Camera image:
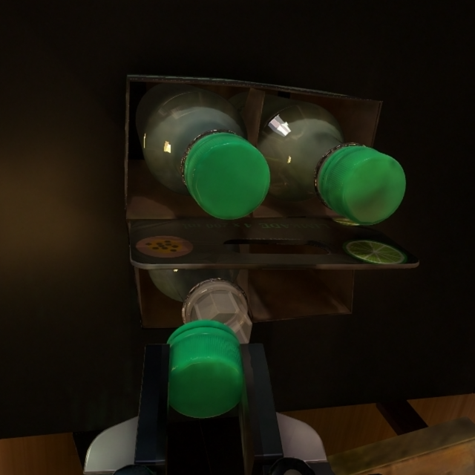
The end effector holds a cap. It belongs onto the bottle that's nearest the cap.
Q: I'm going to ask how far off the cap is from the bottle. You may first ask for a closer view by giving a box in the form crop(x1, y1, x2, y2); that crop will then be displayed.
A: crop(80, 240, 290, 450)
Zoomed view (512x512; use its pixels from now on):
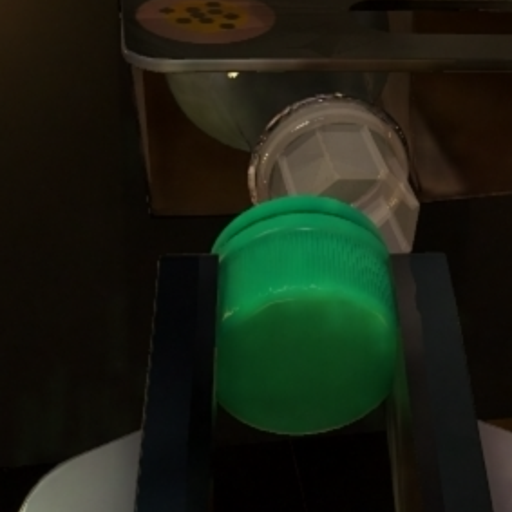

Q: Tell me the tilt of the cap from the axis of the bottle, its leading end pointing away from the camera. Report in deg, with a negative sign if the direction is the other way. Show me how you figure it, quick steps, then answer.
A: Leading end at (299, 267)
10 mm back along its center line: (302, 319)
If it were straight, that would be at (312, 312)
The difference has a component of 3.6 px away from the camera
At about 6.13 px/mm, that's 3.6 / 6.13 = 0.6 mm
Its back end leans asin(0.6 / 10) = 3° that way, so its leading end points towards the camera
=> -3

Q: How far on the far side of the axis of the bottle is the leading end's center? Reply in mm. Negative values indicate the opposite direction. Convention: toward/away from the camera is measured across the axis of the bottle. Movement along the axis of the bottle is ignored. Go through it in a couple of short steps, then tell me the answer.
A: Leading end at (299, 267), bottle at (353, 228)
Gap along the axis ≈ 9.1 mm
Pushed straight on, it lands at (288, 230)
Its miss has a component of 21.1 px towards the camera
Scale that way ≈ 5.62 px/mm
Offset = 21.1 / 5.62 = 3.8 mm
=> -3.8

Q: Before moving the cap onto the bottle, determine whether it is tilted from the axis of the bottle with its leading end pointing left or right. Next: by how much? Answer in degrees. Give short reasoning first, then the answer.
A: Leading end at (299, 267)
10 mm back along its center line: (302, 319)
If it were straight, that would be at (312, 312)
The difference has a component of 11.5 px left
At about 7.8 px/mm, that's 11.5 / 7.8 = 1.5 mm
Its back end leans asin(1.5 / 10) = 9° that way, so its leading end points right
=> 9° right

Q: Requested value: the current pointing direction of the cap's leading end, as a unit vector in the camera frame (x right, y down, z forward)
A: [-0.12, -0.45, 0.88]

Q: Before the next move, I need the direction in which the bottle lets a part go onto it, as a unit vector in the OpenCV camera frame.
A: [-0.25, -0.36, 0.90]
